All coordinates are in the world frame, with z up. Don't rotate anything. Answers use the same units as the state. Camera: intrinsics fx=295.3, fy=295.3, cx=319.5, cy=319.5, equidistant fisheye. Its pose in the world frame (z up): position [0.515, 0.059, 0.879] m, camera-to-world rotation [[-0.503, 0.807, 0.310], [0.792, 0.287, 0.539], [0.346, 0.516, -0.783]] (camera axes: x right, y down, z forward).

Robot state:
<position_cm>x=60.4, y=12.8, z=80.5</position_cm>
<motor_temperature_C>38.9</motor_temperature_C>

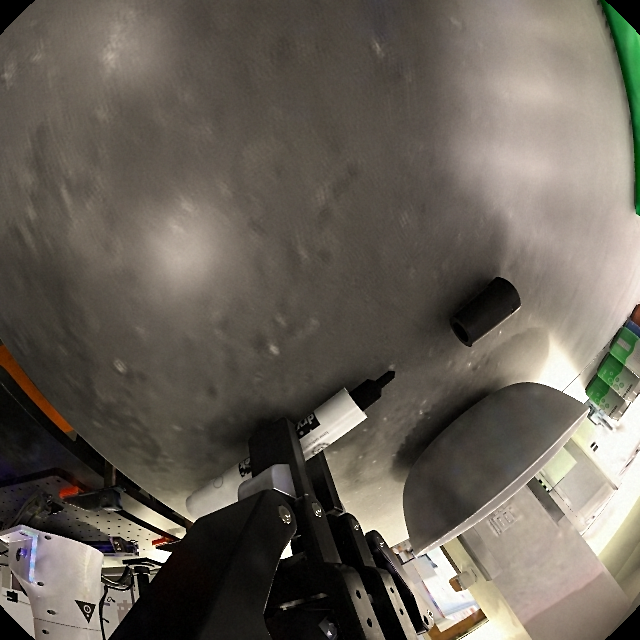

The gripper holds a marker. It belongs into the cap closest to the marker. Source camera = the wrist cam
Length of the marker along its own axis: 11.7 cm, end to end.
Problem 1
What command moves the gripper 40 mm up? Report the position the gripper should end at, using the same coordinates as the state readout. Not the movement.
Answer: x=60.4, y=12.8, z=84.5
